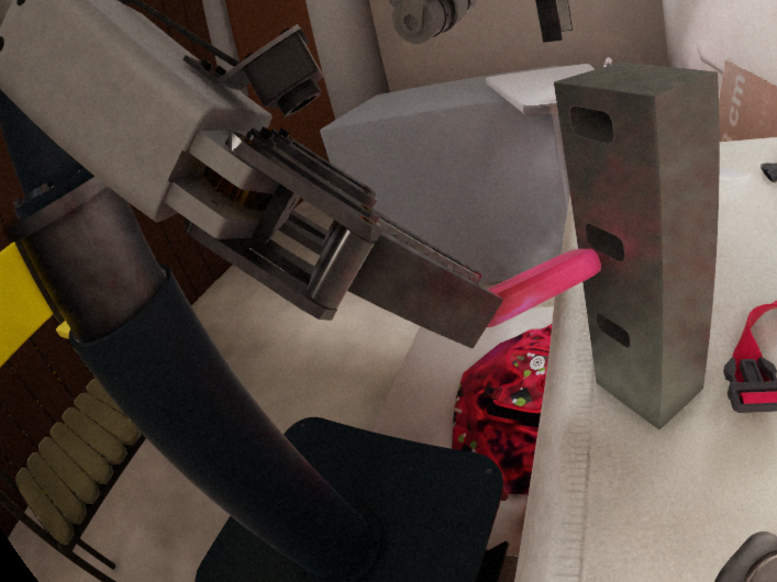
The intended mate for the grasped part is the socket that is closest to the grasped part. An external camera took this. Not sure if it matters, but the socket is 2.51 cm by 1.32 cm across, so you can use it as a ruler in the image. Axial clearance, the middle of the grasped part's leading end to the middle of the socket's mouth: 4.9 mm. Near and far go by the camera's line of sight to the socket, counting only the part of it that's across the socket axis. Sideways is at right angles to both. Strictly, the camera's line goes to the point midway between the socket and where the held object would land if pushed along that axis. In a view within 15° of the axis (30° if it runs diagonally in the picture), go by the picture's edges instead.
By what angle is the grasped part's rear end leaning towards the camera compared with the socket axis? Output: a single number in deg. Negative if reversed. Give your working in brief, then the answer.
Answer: If it were straight, the grasped part would be seen about 59° from end-on
It's seen about 63° from end-on
Its rear end leans 63 - 59 = 4° away from the camera, so its leading end points towards the camera
Answer: -4
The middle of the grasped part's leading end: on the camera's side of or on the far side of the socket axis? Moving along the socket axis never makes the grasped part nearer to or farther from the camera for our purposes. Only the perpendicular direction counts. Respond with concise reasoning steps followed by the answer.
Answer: Leading end at x=590, y=257, socket at x=604, y=242
Gap along the axis ≈ 4.9 mm
Pushed straight in, it lands at x=598, y=253
Its miss has a component of 10.9 px away from the camera
Scale that way ≈ 1.15 px/mm
Offset = 10.9 / 1.15 = 9.5 mm
Answer: far side
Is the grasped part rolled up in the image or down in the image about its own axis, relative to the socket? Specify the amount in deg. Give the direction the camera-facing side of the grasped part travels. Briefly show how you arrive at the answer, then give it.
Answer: Across its leading end, its midline runs from x=586, y=247 to x=594, y=267
Matched to the socket, that would run from x=589, y=248 to x=591, y=266
So it's rolled about 25° up in the image
Answer: up, 25°
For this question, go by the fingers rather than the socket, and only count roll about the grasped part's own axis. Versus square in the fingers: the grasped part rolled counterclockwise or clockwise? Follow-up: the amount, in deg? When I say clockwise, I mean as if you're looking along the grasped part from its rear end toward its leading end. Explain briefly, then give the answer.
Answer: Across its leading end, its midline runs from x=586, y=247 to x=594, y=267
Square in the fingers, that would run from x=588, y=248 to x=593, y=267
So it's rolled about 12° counterclockwise
Answer: counterclockwise, 12°
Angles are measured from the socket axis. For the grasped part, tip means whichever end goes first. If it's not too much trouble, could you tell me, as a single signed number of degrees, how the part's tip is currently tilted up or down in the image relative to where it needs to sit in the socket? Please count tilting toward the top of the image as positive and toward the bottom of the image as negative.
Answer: -4°
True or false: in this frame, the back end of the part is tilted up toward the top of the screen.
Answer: True
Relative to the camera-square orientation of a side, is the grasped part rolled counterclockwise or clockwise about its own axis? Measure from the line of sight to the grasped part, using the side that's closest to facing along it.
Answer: clockwise
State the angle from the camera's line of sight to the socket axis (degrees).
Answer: 57°
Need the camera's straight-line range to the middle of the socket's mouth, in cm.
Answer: 20.5 cm
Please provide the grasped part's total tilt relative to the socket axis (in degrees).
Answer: 5°
